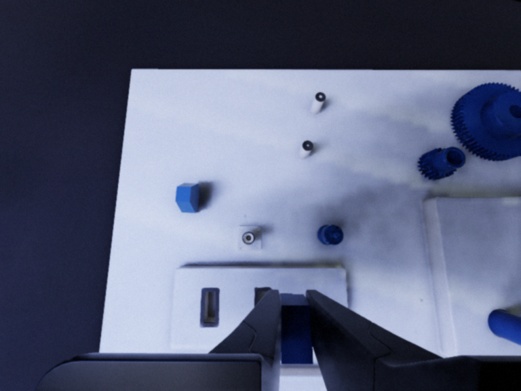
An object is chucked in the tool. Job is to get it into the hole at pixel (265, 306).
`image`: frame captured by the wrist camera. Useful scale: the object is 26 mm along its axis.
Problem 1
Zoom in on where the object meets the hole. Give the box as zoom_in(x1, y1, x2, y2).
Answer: zoom_in(210, 240, 340, 370)
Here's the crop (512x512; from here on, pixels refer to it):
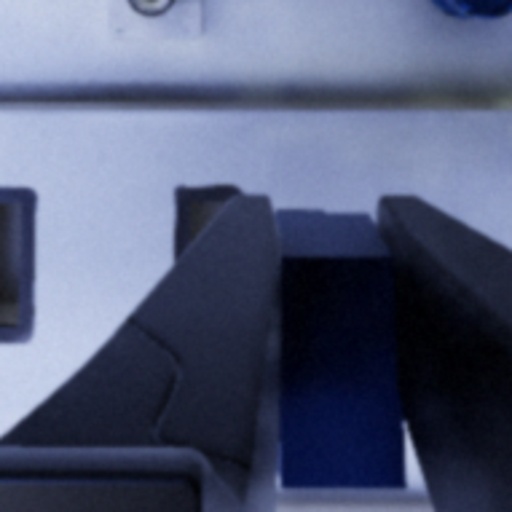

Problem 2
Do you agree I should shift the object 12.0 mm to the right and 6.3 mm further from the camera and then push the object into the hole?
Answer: No. That move goes the wrong way. Move the object 12.0 mm to the left and 6.3 mm further from the camera. Then guide it straight in.
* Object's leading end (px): (308, 278)
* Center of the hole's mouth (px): (219, 260)
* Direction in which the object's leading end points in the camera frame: [0.00, 0.16, 0.99]
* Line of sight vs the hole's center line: 16 degrees
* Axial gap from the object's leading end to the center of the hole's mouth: 37.2 mm
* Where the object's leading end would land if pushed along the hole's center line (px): (280, 205)
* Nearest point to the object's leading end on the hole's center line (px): (228, 352)
